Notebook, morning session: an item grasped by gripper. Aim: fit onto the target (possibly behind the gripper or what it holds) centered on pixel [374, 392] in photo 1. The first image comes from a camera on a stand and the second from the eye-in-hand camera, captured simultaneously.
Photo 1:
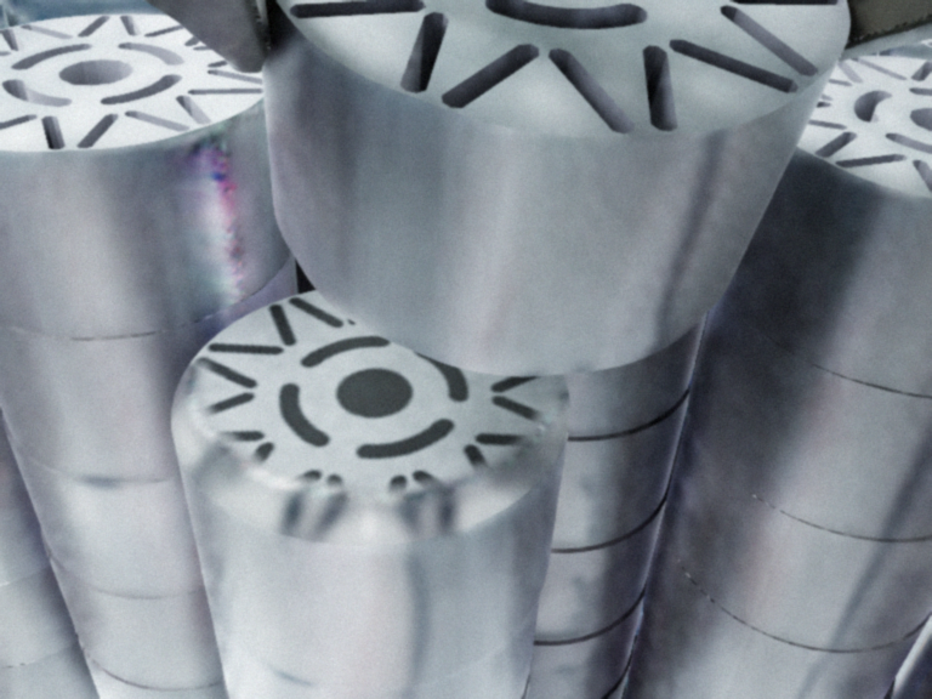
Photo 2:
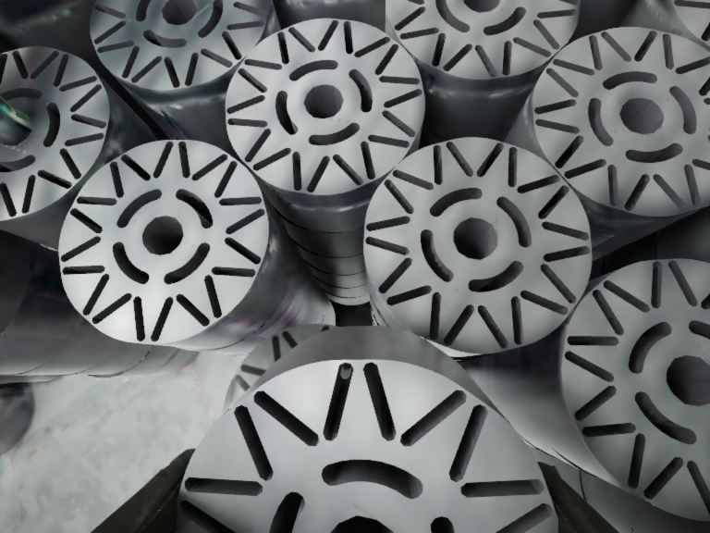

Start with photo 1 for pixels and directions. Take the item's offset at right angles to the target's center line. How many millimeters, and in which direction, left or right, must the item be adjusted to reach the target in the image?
22.8 mm, left
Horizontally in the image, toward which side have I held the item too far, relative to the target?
The right.
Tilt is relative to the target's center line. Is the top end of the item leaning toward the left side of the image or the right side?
Right side
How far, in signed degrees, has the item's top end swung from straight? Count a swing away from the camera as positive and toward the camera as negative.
-14.0°
